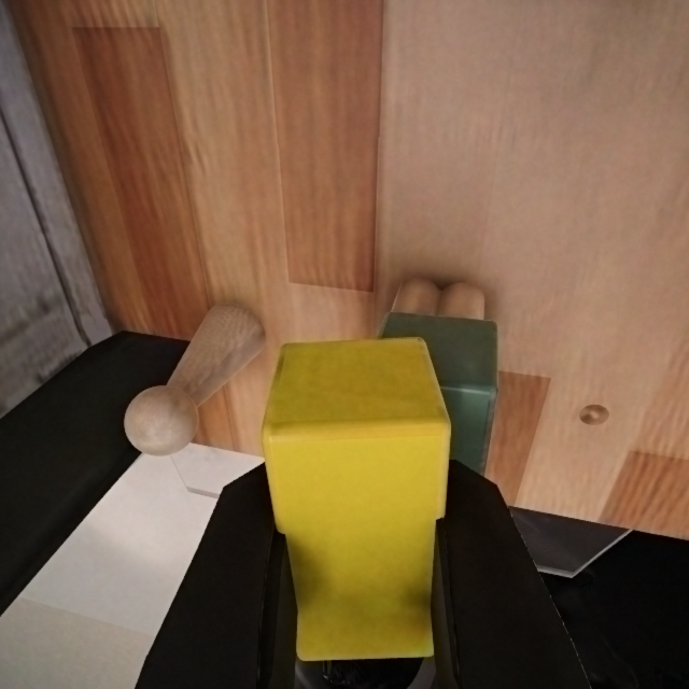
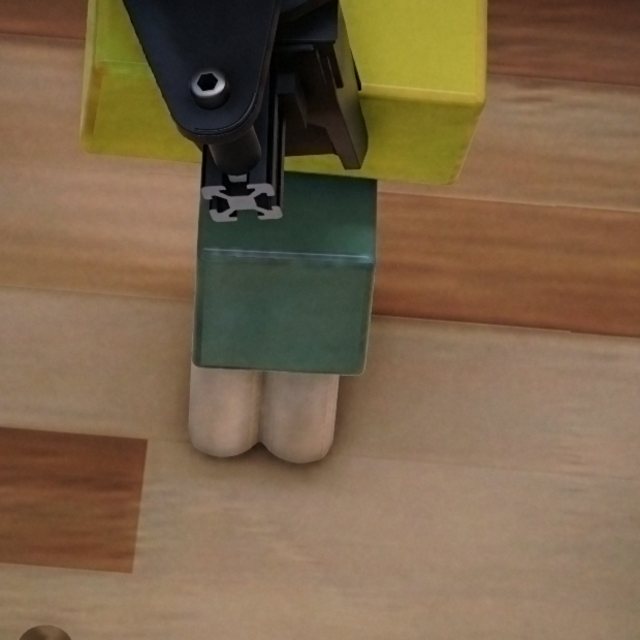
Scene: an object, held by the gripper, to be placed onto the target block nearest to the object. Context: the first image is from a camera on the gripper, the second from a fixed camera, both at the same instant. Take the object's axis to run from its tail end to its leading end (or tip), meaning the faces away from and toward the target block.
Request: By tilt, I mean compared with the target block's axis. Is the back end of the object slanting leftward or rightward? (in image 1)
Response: It slants rightward.
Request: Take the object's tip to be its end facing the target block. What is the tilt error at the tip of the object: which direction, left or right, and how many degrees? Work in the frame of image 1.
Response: Left, 14°
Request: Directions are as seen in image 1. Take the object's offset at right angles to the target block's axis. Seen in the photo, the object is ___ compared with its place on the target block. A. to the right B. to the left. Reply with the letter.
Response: B
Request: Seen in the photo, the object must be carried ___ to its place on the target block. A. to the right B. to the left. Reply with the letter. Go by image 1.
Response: A
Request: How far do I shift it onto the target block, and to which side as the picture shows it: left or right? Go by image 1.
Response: 13 mm to the right
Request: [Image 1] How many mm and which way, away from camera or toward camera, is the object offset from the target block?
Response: 6 mm away from the camera.
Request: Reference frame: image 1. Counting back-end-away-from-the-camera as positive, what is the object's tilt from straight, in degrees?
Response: -7 degrees
